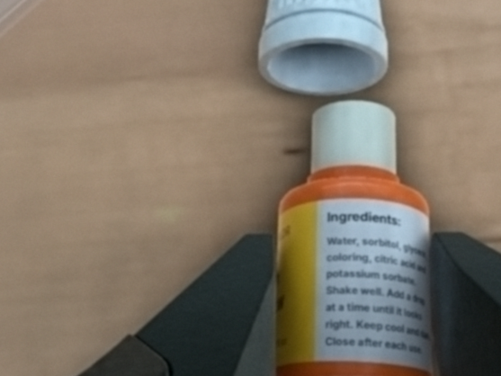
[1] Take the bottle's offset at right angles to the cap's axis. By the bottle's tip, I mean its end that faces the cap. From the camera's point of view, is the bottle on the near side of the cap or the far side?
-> The far side.

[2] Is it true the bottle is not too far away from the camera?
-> No

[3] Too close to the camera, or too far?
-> Too far.

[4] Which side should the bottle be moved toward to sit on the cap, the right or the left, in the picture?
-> left

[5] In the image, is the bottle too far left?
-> No
